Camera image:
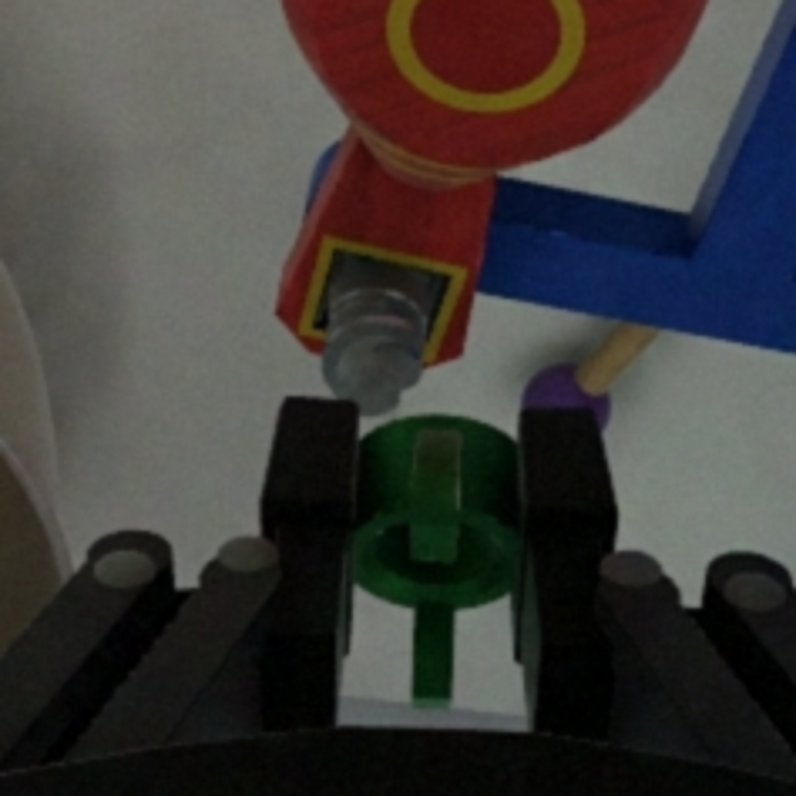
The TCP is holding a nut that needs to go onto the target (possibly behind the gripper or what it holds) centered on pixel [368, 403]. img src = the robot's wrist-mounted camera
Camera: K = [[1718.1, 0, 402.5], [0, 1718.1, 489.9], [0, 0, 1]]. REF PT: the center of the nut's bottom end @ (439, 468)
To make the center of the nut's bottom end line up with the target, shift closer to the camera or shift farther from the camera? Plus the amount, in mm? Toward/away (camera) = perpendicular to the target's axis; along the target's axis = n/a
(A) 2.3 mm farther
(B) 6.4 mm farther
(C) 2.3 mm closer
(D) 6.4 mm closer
B
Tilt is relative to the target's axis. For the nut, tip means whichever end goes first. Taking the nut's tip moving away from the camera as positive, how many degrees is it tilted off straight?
-4°
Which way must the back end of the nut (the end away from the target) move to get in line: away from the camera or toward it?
Toward it
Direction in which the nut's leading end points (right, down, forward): [0.05, -0.81, 0.59]
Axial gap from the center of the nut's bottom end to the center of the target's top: 13.7 mm
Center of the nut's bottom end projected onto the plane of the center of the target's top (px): (444, 366)
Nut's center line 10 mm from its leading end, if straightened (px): (435, 548)
